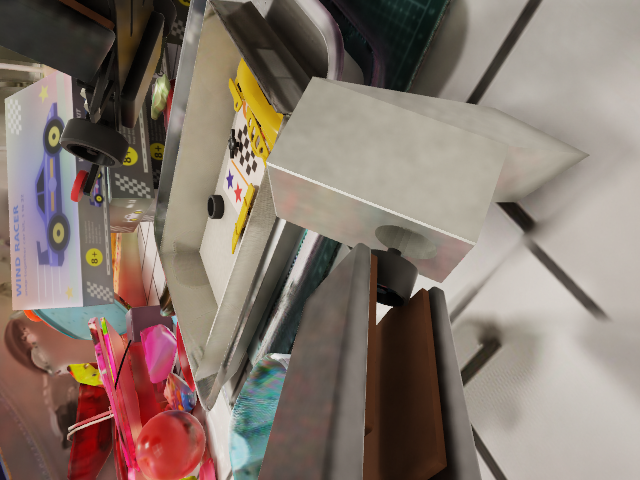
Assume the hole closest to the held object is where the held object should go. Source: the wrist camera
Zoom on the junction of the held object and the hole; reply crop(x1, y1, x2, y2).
crop(310, 180, 450, 320)
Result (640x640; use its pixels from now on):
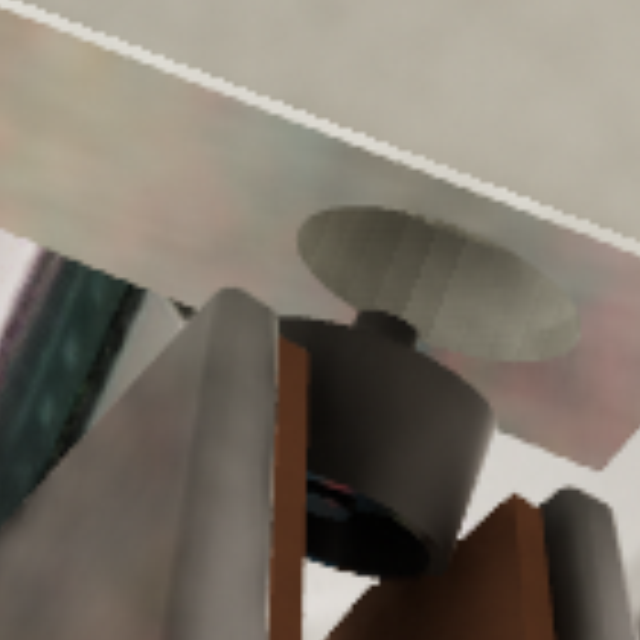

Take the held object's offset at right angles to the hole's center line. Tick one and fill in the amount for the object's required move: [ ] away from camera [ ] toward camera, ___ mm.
Toward camera, 2.0 mm

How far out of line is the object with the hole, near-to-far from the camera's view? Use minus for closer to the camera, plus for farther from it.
+2.0 mm

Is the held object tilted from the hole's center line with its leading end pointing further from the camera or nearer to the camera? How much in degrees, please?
0°

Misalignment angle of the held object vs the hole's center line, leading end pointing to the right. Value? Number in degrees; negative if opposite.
-1
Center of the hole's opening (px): (435, 287)
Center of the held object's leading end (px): (387, 326)
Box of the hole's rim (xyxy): [296, 206, 580, 361]
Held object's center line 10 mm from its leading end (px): (331, 474)
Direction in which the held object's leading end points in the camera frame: [0.38, -0.85, 0.35]
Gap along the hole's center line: 2.7 mm
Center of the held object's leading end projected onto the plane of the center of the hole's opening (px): (402, 288)
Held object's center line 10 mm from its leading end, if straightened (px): (328, 473)
